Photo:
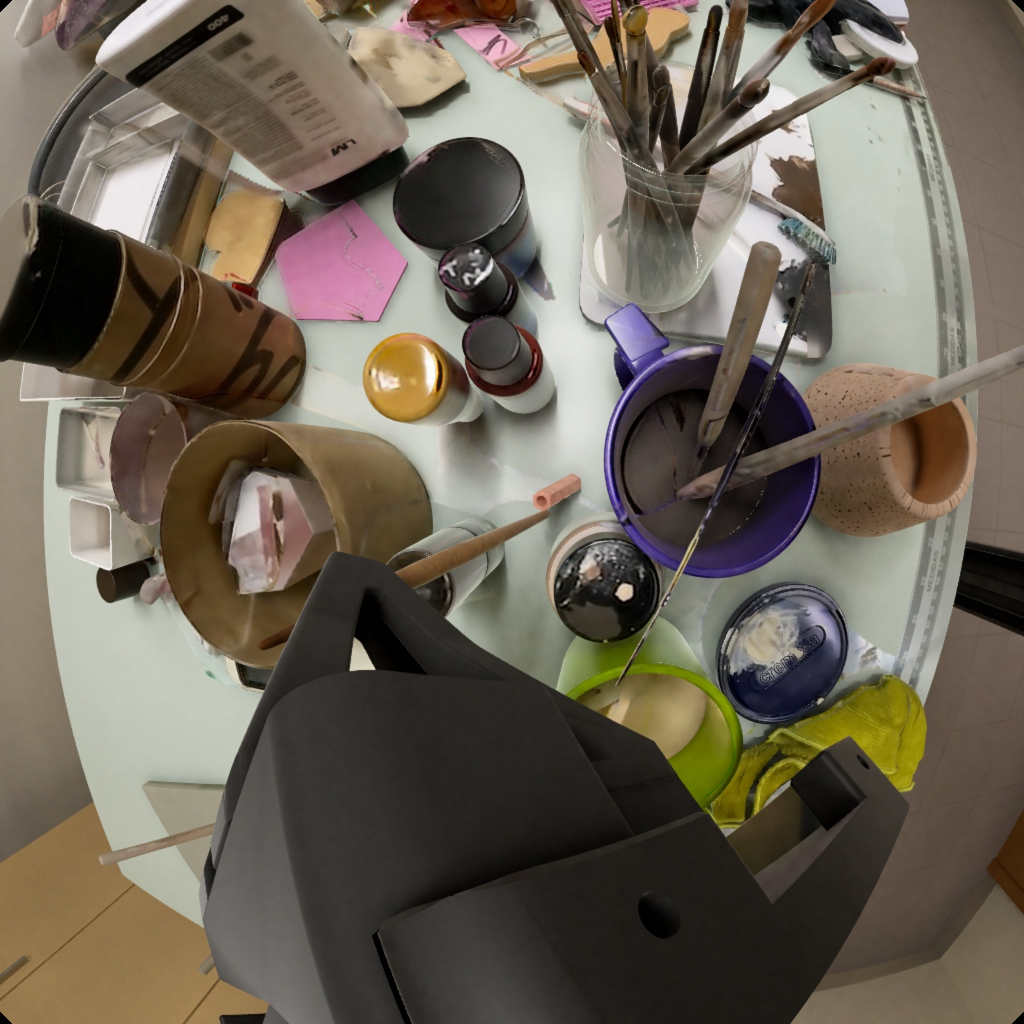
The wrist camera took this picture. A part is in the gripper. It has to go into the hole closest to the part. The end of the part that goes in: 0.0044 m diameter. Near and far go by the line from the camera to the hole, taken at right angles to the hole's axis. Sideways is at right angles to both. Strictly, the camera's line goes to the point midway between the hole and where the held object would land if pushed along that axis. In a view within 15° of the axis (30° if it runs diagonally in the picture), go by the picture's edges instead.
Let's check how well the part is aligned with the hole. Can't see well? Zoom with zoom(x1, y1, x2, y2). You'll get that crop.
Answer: zoom(500, 480, 600, 580)
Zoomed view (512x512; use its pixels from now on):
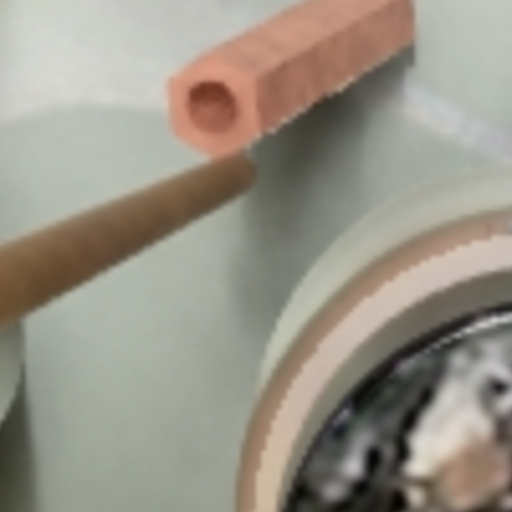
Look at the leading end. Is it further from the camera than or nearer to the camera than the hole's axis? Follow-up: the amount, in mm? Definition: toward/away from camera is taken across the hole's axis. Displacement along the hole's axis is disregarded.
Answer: Nearer, 0.1 mm
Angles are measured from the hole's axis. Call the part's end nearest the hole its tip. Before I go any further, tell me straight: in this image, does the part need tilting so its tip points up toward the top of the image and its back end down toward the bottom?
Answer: Yes
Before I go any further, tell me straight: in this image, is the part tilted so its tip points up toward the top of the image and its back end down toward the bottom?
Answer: No
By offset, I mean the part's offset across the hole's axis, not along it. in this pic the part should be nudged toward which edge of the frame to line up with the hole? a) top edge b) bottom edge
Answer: a
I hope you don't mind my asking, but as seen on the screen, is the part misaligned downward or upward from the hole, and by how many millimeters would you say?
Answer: Downward, 6.4 mm
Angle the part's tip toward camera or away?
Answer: toward
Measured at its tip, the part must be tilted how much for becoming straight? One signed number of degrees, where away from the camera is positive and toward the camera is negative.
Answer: -9°
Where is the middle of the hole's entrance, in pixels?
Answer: [212, 107]
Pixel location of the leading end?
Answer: [243, 170]
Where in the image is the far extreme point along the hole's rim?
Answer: [191, 121]
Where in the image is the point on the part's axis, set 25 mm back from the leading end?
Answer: [148, 215]
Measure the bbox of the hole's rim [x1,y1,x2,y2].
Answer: [186, 79, 238, 135]
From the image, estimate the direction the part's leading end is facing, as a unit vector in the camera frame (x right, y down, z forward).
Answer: [0.38, -0.14, 0.92]
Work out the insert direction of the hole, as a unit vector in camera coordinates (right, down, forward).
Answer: [0.47, -0.26, 0.84]
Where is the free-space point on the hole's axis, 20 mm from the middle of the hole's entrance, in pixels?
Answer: [114, 164]
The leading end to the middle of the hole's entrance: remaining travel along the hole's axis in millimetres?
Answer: 1.4 mm
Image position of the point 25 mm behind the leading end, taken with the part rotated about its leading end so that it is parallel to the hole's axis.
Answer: [119, 249]
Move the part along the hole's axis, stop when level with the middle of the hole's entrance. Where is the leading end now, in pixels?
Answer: [249, 166]
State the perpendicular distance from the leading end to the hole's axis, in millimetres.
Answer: 6.4 mm
